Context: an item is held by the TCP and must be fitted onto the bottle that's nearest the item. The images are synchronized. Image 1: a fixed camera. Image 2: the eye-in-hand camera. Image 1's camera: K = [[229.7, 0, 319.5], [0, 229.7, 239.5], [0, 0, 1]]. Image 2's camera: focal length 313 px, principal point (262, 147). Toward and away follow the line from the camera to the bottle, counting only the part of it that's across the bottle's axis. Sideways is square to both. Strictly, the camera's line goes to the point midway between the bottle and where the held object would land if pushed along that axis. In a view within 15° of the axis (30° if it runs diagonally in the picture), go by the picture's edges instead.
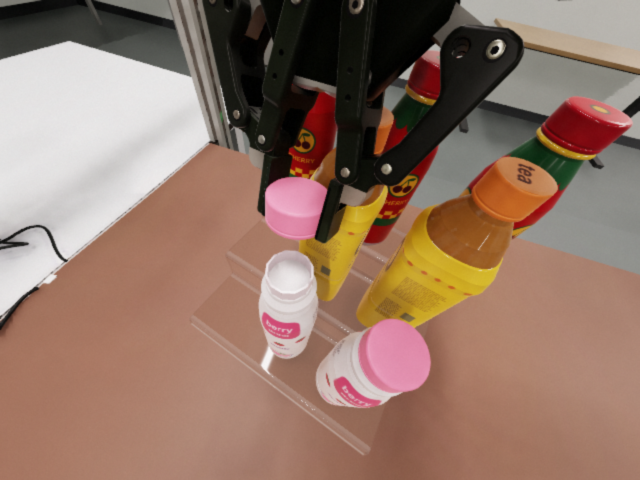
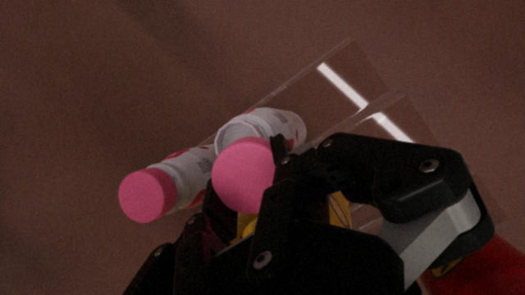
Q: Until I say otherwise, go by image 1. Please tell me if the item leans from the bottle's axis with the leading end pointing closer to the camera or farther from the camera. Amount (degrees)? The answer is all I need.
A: closer, 9°
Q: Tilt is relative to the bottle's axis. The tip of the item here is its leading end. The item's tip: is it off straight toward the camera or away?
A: Toward, by 9°.
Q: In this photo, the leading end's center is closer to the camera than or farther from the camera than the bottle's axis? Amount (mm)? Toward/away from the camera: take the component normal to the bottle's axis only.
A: farther, 21.6 mm
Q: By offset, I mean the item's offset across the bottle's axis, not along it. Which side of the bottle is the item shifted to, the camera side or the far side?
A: The far side, 21.6 mm.
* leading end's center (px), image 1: (296, 218)
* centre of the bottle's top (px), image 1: (289, 270)
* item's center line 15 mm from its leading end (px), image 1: (298, 199)
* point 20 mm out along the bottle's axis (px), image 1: (290, 255)
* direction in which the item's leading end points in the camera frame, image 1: [-0.14, 0.69, 0.71]
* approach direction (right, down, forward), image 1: [-0.12, 0.57, 0.81]
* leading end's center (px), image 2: (252, 170)
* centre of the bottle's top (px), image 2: (237, 145)
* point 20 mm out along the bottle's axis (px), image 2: (227, 147)
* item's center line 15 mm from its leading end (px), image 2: (248, 177)
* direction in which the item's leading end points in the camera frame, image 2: [0.10, -0.18, 0.98]
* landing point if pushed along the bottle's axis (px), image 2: (264, 162)
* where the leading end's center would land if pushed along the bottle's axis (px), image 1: (295, 244)
